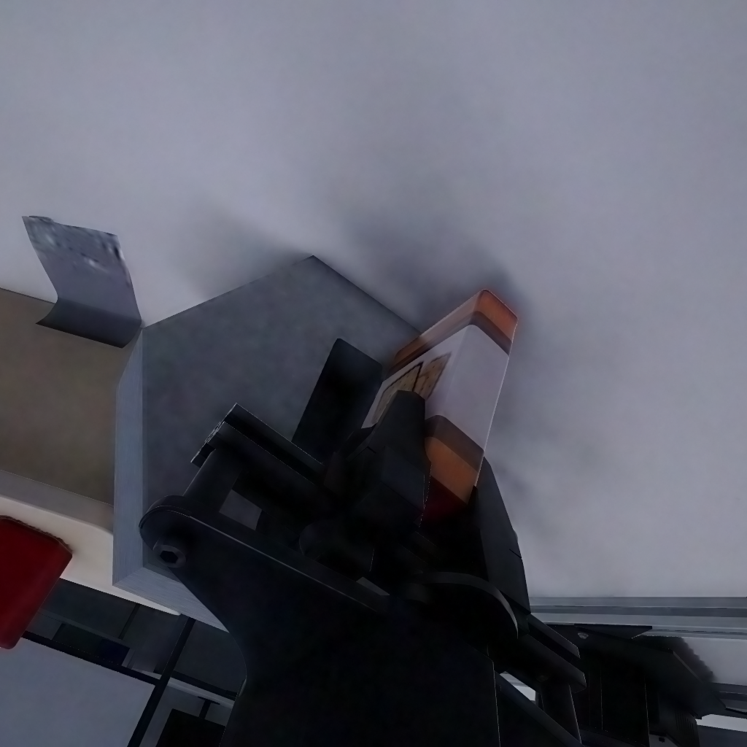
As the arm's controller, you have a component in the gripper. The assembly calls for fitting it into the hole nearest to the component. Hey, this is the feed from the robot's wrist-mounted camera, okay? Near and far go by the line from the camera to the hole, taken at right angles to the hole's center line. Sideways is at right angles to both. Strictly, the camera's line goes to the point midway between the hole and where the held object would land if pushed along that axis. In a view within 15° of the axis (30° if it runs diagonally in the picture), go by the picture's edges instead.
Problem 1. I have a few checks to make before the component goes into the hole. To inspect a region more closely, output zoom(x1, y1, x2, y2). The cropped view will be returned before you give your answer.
zoom(180, 230, 630, 680)
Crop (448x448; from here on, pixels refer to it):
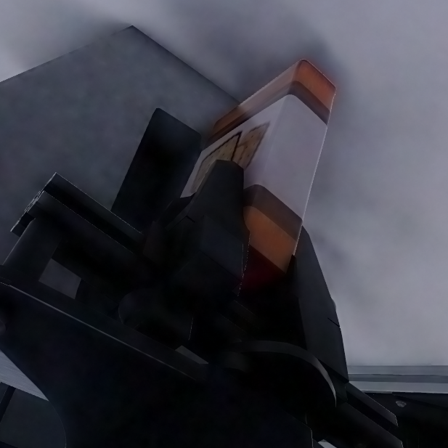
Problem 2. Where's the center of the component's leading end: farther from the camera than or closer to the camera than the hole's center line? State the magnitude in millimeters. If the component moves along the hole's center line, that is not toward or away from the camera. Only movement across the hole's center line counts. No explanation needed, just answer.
18.6 mm farther
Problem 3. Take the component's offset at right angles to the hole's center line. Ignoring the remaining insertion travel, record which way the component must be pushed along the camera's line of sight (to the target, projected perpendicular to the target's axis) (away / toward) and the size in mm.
Toward, 18.6 mm
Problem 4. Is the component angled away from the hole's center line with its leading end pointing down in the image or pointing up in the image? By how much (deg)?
0 deg
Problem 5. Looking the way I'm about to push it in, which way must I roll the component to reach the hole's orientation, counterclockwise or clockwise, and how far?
Counterclockwise, 6°.
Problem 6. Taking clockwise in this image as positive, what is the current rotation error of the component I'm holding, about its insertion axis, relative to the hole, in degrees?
+6°
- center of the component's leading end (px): (199, 205)
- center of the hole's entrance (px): (148, 205)
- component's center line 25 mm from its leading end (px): (243, 180)
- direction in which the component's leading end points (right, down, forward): [-0.55, 0.41, 0.73]
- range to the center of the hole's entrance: 16.3 cm
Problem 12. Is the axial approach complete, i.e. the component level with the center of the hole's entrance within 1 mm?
yes
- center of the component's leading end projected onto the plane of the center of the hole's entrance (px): (198, 205)
